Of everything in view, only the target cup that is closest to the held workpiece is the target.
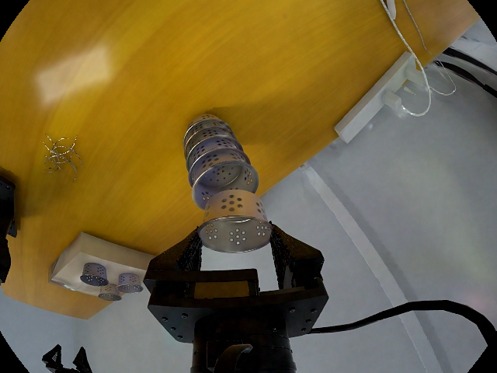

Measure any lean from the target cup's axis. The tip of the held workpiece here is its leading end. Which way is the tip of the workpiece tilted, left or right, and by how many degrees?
Right, 15.9 degrees
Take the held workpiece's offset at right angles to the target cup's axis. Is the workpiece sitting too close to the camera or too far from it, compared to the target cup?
Too far
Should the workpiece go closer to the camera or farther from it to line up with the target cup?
Closer
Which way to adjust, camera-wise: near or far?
Near.
